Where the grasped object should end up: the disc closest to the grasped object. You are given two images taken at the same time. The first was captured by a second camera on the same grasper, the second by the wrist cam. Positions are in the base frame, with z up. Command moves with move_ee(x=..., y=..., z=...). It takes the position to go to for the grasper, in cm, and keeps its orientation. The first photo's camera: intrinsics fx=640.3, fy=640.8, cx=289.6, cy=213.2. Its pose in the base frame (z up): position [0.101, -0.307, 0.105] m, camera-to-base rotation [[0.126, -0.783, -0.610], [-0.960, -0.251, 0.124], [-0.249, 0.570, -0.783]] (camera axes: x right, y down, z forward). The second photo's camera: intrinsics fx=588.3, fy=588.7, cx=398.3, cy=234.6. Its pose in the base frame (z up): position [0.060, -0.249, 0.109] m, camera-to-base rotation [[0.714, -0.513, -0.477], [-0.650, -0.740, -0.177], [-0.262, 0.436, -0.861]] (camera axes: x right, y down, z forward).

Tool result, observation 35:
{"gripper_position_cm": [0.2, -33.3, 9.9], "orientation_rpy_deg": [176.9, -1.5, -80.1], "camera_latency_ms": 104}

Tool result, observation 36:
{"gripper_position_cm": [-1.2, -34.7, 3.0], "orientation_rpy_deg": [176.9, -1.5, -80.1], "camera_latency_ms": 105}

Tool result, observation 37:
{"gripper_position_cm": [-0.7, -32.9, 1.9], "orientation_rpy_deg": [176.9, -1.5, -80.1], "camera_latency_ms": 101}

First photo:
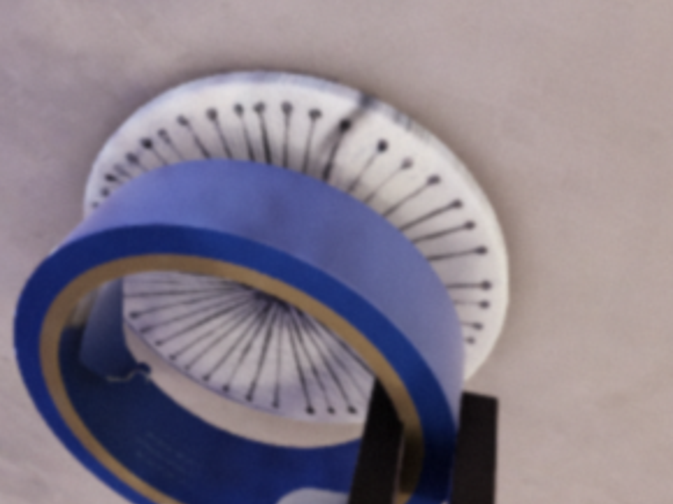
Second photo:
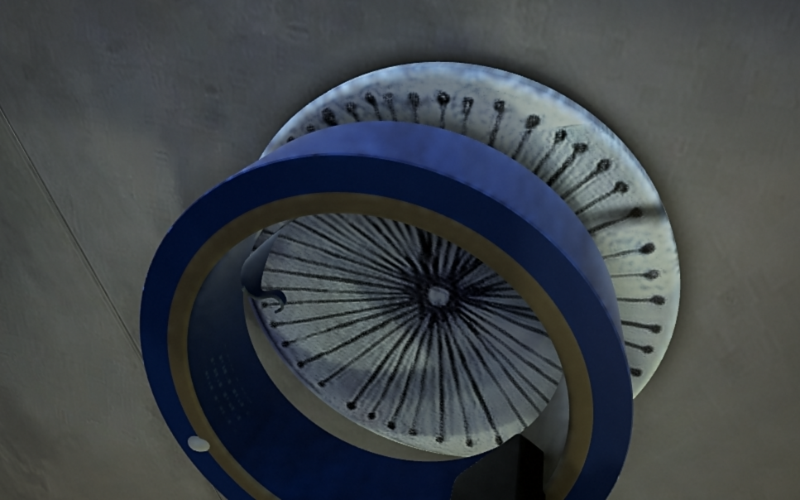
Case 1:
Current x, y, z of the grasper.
[-0.7, -32.9, 1.9]

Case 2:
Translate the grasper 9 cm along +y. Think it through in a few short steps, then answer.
Now at [-0.7, -32.9, 1.9]
Move by [0.0, 9.0, 0.0]
x: -0.7 + 0.0 = -0.7
y: -32.9 + 9.0 = -23.9
z: 1.9 + 0.0 = 1.9
Final answer: move_ee(x=-0.7, y=-23.9, z=1.9)

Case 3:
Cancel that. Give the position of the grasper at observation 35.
[0.2, -33.3, 9.9]

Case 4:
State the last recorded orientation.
[176.9, -1.5, -80.1]
